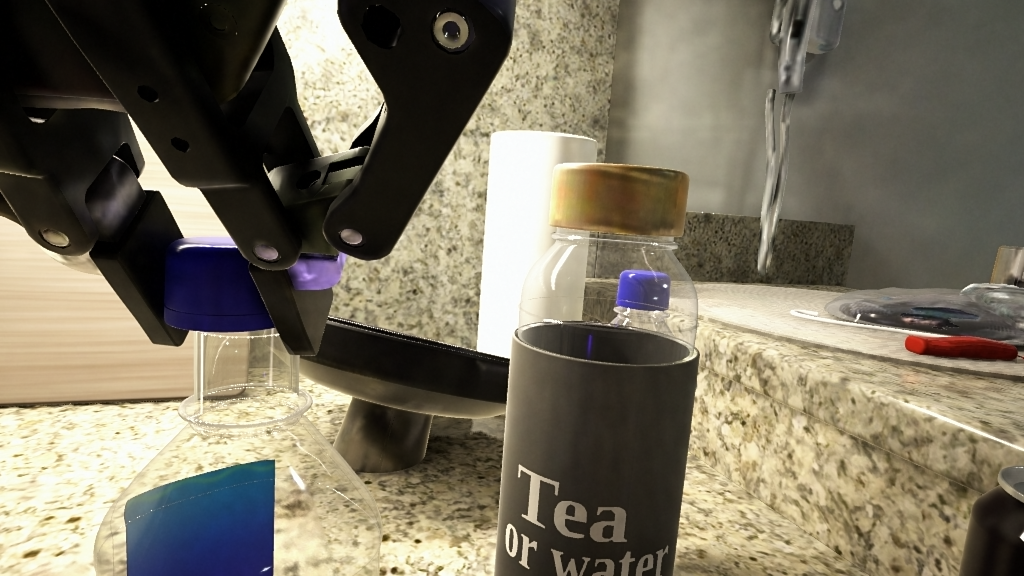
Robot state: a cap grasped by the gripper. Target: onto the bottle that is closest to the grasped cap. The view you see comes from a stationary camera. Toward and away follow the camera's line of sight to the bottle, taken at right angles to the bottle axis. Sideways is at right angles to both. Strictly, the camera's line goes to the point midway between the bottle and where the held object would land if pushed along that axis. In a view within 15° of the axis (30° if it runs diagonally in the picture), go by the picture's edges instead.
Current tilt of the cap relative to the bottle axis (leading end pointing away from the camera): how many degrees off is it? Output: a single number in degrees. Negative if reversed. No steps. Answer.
1
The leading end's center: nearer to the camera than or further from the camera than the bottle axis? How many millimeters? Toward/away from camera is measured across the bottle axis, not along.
0.7 mm nearer
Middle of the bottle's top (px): (248, 326)
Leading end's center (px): (232, 318)
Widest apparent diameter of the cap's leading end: 130 px
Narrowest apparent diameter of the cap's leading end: 26 px
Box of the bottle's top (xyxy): [193, 316, 300, 338]
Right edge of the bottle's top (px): (300, 325)
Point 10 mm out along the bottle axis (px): (249, 288)
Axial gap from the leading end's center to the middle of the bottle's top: 2.3 mm
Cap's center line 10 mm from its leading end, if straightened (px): (232, 280)
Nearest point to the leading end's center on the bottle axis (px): (248, 318)
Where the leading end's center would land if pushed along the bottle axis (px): (232, 327)
